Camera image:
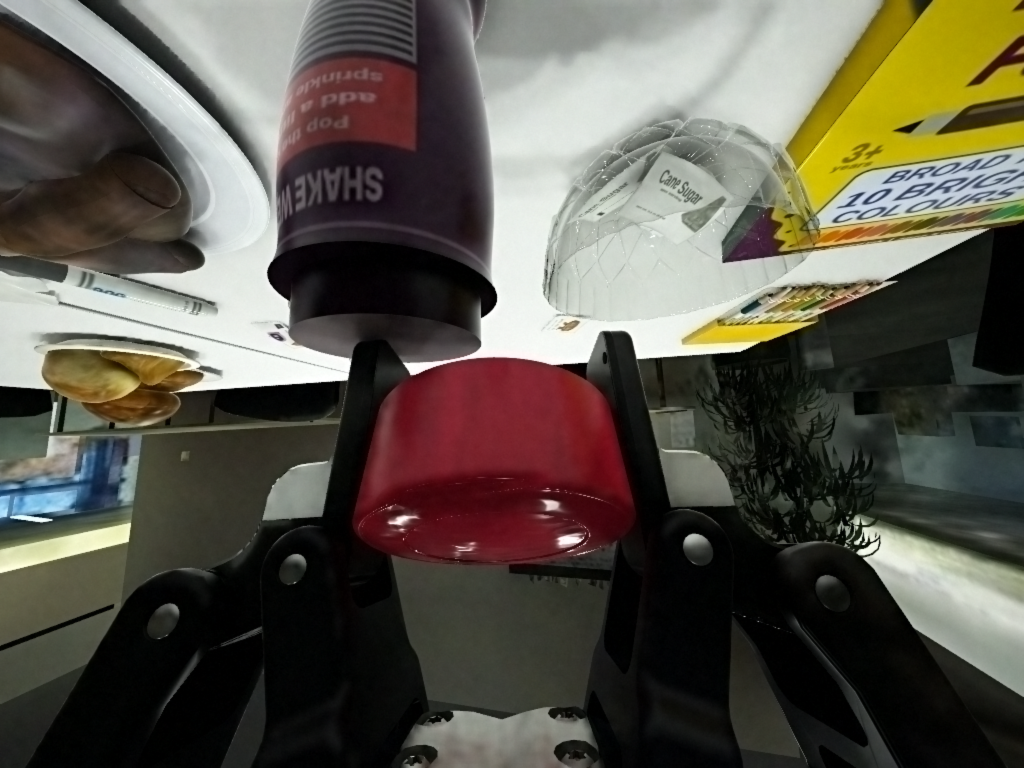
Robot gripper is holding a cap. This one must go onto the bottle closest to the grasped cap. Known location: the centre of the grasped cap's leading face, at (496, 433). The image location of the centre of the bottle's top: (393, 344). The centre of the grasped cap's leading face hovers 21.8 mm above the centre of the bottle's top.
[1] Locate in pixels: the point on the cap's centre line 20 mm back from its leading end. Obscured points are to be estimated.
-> (497, 528)

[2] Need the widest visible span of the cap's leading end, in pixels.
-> 233 px

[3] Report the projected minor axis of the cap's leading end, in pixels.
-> 124 px

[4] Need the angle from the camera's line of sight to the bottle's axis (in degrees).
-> 75.3°

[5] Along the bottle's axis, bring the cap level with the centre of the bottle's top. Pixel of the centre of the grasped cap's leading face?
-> (494, 337)

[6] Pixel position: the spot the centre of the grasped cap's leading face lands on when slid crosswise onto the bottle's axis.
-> (391, 436)

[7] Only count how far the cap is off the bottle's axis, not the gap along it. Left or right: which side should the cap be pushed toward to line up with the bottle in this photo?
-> left

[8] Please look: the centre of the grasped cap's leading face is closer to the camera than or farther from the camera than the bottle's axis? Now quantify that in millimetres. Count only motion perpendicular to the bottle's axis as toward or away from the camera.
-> closer, 8.2 mm

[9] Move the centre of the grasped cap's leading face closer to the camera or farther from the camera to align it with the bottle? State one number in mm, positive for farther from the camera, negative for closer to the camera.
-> 8.2

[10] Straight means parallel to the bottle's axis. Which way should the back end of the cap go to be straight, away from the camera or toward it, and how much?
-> Away from the camera, 30.3 degrees.

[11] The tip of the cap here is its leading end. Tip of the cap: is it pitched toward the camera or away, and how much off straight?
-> Away, 30.3°

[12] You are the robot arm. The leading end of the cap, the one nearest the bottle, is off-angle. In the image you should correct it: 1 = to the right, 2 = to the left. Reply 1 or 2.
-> 2

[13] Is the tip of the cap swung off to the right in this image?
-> Yes.
